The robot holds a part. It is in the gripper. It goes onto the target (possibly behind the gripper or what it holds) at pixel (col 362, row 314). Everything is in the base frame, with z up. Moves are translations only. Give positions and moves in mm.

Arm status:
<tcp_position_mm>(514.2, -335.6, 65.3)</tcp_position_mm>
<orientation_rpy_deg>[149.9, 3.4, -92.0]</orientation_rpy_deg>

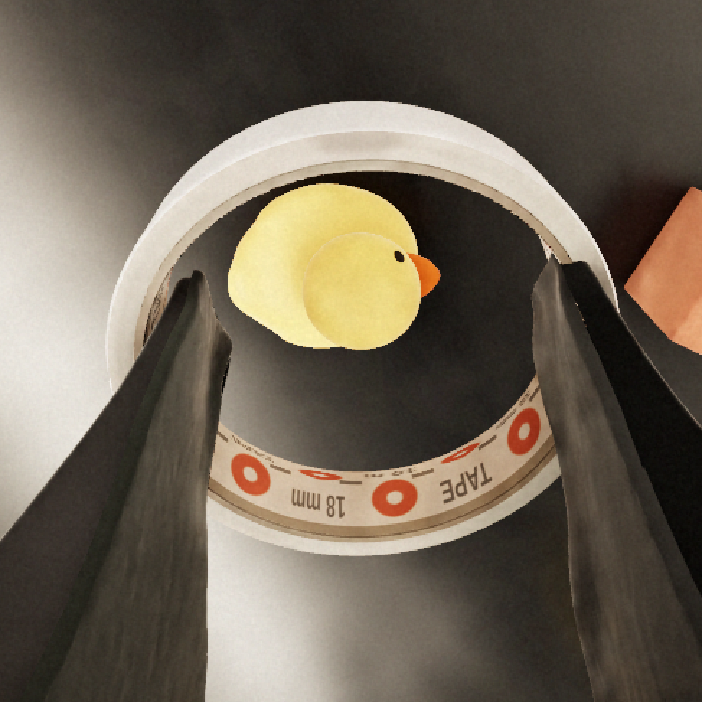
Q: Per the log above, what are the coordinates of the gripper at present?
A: (514.2, -335.6, 65.3)

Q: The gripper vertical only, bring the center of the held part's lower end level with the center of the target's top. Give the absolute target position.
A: (514.2, -335.6, 51.1)

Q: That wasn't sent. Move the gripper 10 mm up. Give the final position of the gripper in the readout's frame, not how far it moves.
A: (514.2, -335.6, 75.3)
